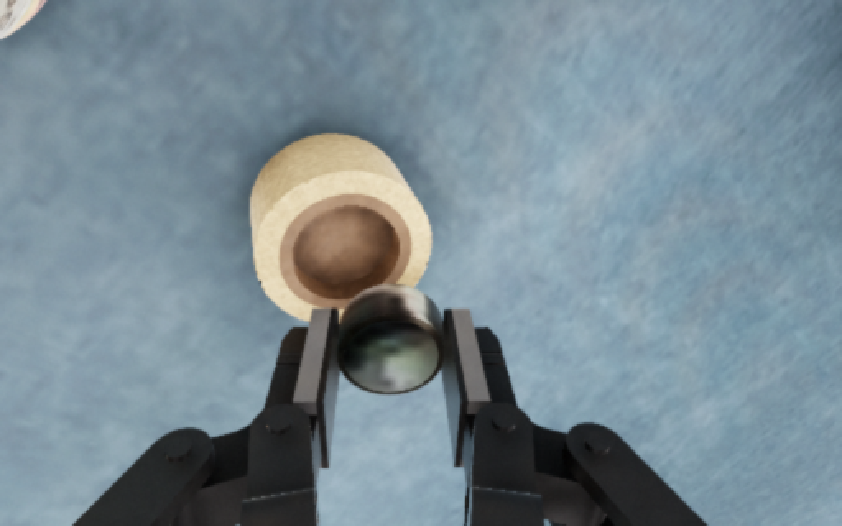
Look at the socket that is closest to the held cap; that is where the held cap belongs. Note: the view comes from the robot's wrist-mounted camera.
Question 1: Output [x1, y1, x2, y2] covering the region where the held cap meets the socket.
[220, 170, 500, 450]
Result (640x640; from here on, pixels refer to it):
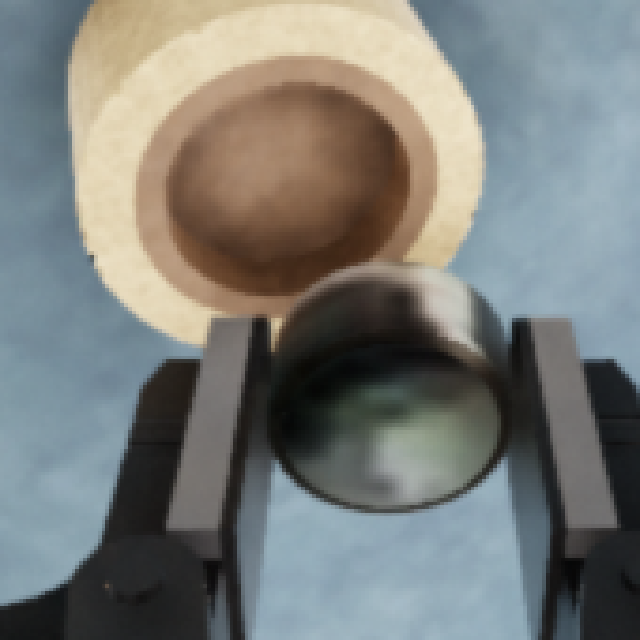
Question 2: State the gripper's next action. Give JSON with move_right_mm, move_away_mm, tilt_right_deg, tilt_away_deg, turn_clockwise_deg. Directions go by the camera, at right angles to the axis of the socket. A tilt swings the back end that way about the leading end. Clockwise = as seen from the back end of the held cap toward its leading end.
{"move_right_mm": -4.8, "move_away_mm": -18.1, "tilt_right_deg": 12, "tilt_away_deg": 3, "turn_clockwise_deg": 0}
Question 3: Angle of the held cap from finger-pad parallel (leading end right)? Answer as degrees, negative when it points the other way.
-1
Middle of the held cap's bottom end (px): (390, 355)
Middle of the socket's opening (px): (290, 195)
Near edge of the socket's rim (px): (249, 91)
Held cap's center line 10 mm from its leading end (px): (392, 407)
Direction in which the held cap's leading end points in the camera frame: [-0.07, -0.54, 0.84]
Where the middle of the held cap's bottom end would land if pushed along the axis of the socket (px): (363, 286)
